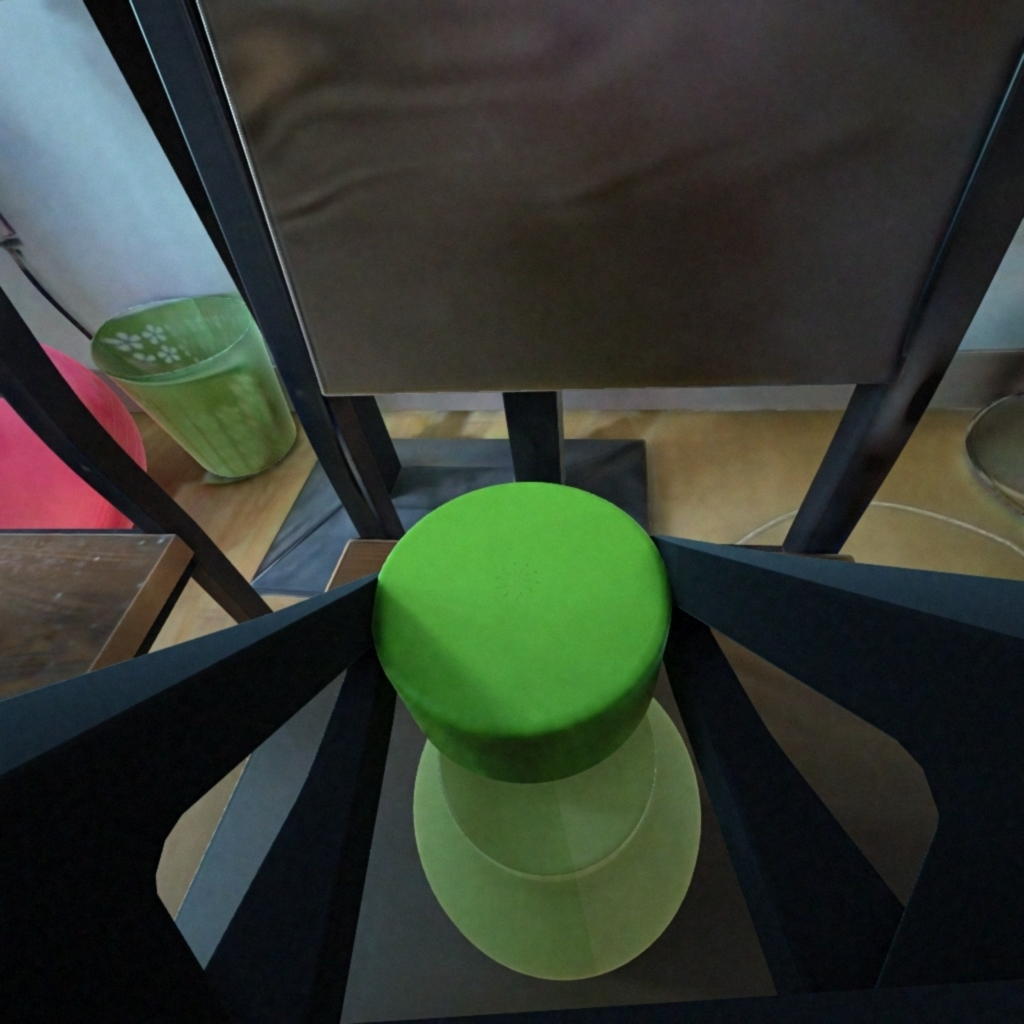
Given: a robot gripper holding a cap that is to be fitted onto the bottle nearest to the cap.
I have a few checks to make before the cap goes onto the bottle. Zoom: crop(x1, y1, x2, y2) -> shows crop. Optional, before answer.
crop(260, 410, 860, 1010)
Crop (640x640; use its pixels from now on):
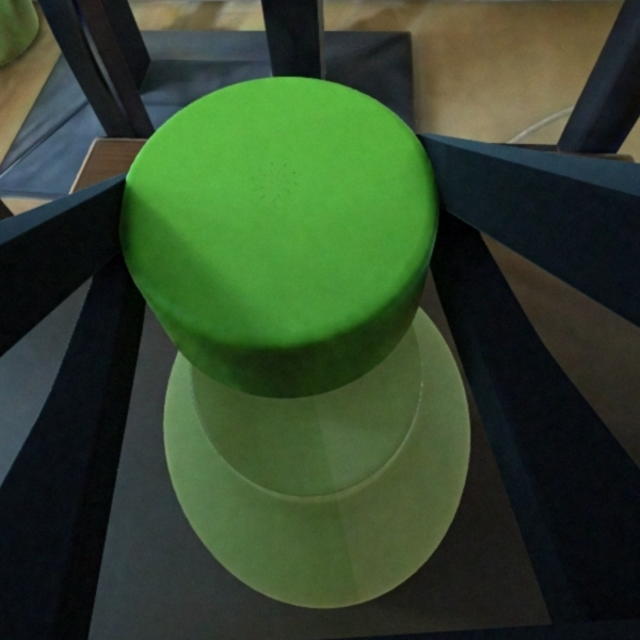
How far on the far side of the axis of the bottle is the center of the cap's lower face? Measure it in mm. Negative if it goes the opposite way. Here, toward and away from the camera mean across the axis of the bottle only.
14.2
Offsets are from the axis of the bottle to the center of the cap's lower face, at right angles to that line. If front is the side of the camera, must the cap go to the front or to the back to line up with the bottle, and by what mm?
To the front, 14.2 mm.
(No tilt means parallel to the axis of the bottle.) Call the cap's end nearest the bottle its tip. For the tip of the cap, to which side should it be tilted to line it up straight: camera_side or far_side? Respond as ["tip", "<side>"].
["tip", "far_side"]
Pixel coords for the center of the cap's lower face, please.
(285, 253)
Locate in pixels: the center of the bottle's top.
(302, 353)
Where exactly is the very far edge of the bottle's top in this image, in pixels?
(281, 246)
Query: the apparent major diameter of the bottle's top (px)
253 px
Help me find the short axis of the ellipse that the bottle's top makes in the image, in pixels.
235 px
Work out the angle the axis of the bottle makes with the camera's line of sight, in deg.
16°
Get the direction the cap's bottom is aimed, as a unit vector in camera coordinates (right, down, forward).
[0.10, 0.69, 0.72]
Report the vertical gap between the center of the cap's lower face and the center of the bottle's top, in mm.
10.4 mm
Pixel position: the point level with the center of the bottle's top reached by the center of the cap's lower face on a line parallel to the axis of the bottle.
(290, 277)
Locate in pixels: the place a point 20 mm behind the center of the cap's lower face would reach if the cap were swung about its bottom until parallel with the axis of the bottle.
(274, 194)
